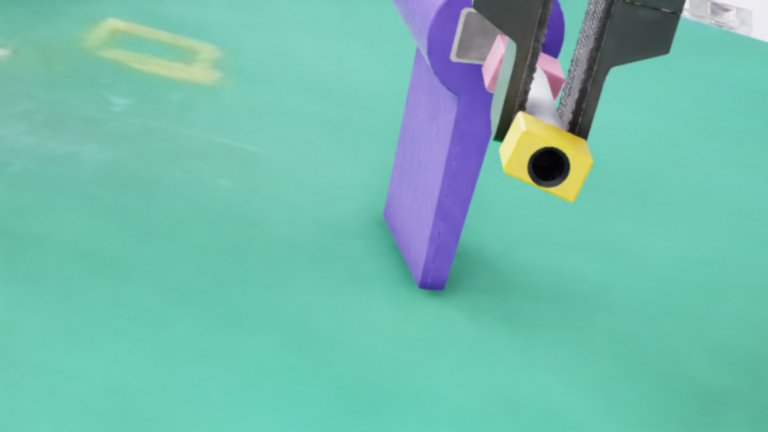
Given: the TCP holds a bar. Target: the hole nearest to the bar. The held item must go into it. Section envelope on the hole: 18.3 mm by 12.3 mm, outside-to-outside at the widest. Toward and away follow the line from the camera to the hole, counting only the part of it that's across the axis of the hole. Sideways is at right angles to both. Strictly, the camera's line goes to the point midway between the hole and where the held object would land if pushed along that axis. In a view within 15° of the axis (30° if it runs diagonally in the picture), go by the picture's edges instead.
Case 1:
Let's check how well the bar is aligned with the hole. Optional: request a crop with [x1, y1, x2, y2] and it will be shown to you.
[390, 0, 650, 260]
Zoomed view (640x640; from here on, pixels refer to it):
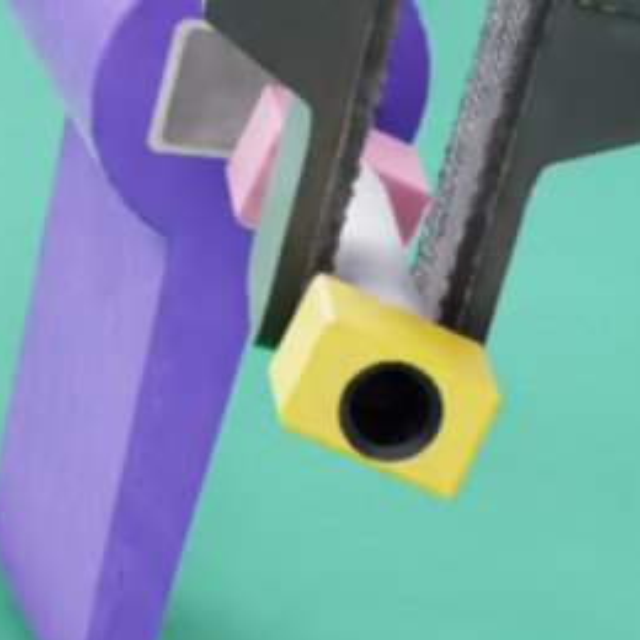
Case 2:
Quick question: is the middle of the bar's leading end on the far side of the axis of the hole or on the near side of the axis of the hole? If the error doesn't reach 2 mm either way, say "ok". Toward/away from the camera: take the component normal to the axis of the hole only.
Far side
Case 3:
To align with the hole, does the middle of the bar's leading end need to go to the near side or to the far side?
Near side
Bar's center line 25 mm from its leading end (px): (339, 228)
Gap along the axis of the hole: 7.6 mm
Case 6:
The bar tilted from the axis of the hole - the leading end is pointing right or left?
Right
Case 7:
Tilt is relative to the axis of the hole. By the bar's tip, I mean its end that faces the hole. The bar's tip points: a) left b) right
b
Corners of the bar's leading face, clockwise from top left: (268, 79), (419, 148), (373, 241), (222, 173)
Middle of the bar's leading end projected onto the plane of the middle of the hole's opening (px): (298, 126)
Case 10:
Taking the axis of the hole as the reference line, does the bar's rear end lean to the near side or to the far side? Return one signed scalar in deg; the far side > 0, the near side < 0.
-17
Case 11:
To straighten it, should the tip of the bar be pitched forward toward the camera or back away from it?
The tip should be pitched forward toward the camera.
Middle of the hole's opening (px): (263, 95)
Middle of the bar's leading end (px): (321, 160)
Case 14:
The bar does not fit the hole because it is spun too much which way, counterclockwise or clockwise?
clockwise
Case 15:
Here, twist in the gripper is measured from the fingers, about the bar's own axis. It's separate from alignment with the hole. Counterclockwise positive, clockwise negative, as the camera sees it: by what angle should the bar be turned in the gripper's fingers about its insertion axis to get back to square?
12°
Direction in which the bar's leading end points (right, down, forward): [-0.02, -0.30, 0.95]
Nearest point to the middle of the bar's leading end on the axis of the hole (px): (285, 128)
